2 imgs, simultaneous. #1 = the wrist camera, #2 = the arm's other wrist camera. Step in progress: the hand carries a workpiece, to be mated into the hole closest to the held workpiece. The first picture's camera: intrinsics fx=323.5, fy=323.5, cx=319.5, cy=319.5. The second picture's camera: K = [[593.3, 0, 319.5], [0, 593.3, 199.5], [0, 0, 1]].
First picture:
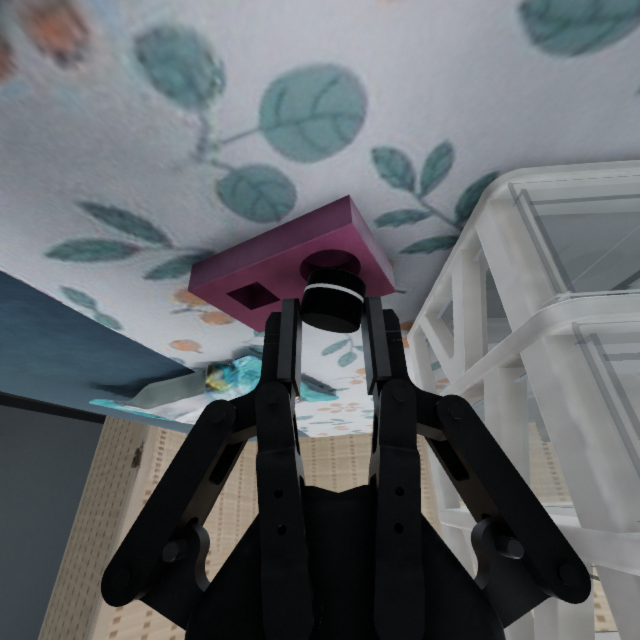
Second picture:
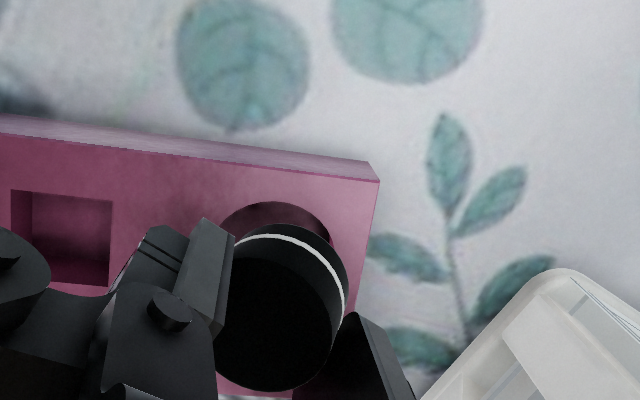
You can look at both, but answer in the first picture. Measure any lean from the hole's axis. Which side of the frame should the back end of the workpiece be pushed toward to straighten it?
Right
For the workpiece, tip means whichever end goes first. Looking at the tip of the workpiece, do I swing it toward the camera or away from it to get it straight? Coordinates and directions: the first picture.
Away
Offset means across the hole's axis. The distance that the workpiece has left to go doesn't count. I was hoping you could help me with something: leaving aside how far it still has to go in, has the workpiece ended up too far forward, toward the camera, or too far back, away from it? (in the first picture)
forward
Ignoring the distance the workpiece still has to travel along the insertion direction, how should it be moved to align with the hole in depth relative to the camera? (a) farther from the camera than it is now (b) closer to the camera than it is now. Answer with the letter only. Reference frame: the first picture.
a
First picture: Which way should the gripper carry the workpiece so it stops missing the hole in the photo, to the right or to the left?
It should carry it to the left.
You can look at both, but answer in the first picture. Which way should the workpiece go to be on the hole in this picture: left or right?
left
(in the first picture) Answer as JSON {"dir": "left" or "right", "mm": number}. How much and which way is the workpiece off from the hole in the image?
{"dir": "right", "mm": 3.4}
